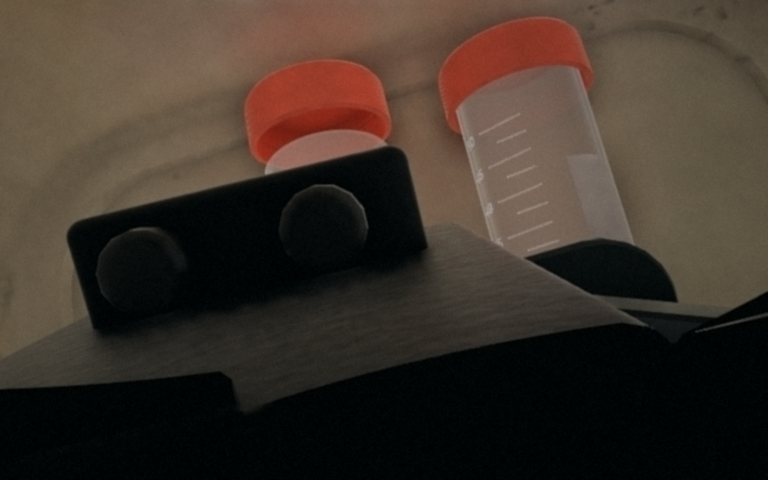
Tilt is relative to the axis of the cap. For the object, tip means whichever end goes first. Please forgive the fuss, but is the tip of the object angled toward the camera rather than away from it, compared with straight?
No
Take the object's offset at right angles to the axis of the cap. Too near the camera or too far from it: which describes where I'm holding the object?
Too near the camera.
